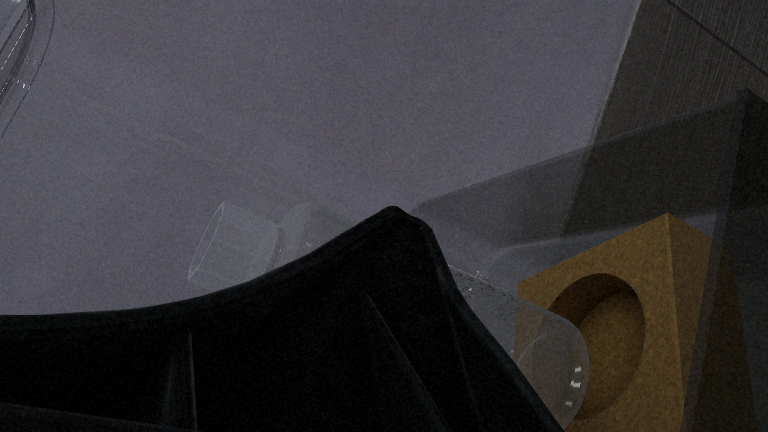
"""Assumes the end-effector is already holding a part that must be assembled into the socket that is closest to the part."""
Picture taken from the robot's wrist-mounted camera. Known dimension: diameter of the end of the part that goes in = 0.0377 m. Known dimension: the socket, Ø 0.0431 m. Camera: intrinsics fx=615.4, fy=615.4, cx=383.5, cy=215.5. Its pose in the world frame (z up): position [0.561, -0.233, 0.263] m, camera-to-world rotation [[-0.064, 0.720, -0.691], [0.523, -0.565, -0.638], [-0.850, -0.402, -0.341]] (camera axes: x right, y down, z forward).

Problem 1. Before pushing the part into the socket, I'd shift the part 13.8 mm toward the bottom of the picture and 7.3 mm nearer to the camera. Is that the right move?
Not yet. That move goes the wrong way. Shift the part 13.8 mm toward the top of the picture and 7.3 mm nearer to the camera. Then slide it straight in.
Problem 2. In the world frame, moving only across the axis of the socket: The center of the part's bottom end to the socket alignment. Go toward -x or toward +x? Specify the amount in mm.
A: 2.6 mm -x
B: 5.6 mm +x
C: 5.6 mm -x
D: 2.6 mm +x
C
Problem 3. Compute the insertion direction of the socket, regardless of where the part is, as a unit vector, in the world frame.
[0.00, 0.00, -1.00]
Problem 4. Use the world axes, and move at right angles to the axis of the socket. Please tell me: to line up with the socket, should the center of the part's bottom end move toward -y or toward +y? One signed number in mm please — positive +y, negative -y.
+14.6
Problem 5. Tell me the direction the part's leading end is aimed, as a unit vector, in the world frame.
[-0.01, -0.01, -1.00]
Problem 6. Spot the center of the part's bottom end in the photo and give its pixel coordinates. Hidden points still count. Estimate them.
(545, 379)
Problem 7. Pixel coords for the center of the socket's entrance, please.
(583, 343)
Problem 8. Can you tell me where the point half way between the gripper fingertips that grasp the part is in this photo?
(328, 259)
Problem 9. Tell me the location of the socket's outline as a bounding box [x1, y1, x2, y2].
[531, 273, 644, 420]
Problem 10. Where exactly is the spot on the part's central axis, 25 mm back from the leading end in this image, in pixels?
(477, 351)
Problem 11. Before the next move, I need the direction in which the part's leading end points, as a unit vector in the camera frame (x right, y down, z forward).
[0.84, 0.40, 0.35]
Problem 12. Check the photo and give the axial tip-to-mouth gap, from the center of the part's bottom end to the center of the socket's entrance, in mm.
1.9
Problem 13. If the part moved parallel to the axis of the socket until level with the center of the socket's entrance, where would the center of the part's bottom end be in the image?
(549, 381)
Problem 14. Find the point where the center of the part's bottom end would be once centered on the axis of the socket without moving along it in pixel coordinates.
(578, 341)
